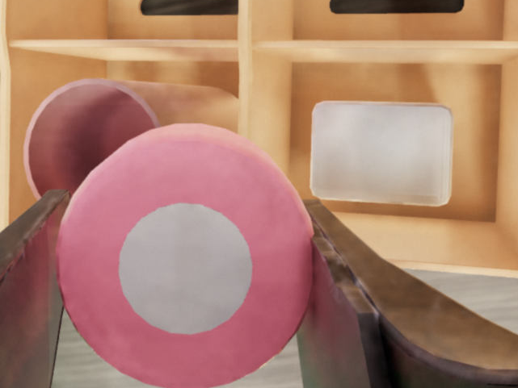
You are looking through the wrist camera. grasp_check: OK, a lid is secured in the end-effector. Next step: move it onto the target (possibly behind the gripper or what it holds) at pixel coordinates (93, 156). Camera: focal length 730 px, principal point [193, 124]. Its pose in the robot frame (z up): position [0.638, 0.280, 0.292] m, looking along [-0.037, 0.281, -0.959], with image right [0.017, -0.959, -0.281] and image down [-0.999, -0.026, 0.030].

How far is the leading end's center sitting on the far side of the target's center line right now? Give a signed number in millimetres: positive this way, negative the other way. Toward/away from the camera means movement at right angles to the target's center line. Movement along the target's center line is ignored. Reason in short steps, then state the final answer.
Leading end at [189, 234], target at [93, 156]
Gap along the axis ≈ 40.0 mm
Pushed straight on, it lands at [235, 206]
Its miss has a component of 120.2 px towards the camera
Scale that way ≈ 3.67 px/mm
Offset = 120.2 / 3.67 = 32.8 mm
Answer: -32.8

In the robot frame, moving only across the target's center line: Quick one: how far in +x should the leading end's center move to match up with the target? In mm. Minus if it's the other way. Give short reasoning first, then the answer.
Move down in the image ≈ -23.6 mm, along [-0.94, -0.34, 0.00]
Move away from the camera ≈ 32.8 mm, along [-0.34, 0.94, 0.00]
x: -23.6 × -0.94 + 32.8 × -0.34 = 11.0 mm
Answer: +11.0

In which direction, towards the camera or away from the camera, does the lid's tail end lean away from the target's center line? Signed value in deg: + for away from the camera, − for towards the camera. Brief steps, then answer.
Leading end at [189, 234]
20 mm back along its center line: [186, 261]
If it were straight, that would be at [156, 255]
The difference has a component of 25.5 px towards the camera
At about 5.5 px/mm, that's 25.5 / 5.5 = 4.6 mm
Its tail end leans asin(4.6 / 20) = 13° that way, so its leading end points away from the camera
Answer: -13

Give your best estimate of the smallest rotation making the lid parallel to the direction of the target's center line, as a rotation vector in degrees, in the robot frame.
[-15, 2, 0]

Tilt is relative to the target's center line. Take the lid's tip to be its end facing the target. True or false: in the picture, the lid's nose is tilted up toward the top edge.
True

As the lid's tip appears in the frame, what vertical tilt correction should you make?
Tip tilted down

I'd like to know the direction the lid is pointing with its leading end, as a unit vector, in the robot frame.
[0.04, 0.26, -0.97]

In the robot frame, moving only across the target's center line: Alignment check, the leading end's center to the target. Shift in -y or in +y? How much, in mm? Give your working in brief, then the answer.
Move down in the image ≈ -23.6 mm, along [-0.94, -0.34, 0.00]
Move away from the camera ≈ 32.8 mm, along [-0.34, 0.94, 0.00]
y: -23.6 × -0.34 + 32.8 × 0.94 = 38.9 mm
Answer: +y, 38.9 mm

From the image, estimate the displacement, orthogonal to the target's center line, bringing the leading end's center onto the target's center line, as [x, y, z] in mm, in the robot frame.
[11.2, 38.8, 0.0]

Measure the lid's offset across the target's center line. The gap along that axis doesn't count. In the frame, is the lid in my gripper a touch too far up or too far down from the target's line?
down

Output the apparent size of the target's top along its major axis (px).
156 px

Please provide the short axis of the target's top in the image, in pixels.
143 px

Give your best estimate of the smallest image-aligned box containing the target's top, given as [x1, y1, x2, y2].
[23, 78, 167, 233]

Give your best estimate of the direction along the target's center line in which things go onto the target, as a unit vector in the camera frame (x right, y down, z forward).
[0.28, -0.03, 0.96]
